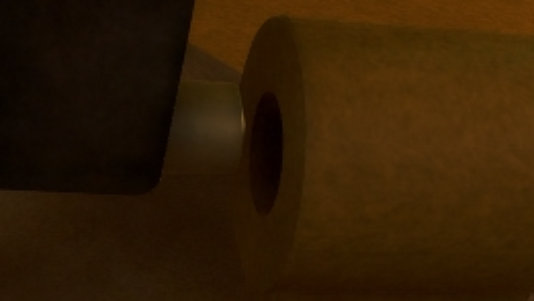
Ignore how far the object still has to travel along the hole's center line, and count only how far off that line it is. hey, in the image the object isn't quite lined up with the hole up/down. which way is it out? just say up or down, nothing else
up

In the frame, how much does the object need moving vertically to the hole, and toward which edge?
3 mm, toward the bottom edge

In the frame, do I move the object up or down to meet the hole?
down

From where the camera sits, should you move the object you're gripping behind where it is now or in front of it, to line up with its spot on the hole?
Behind

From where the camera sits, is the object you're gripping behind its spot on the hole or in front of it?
In front

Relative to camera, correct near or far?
Far
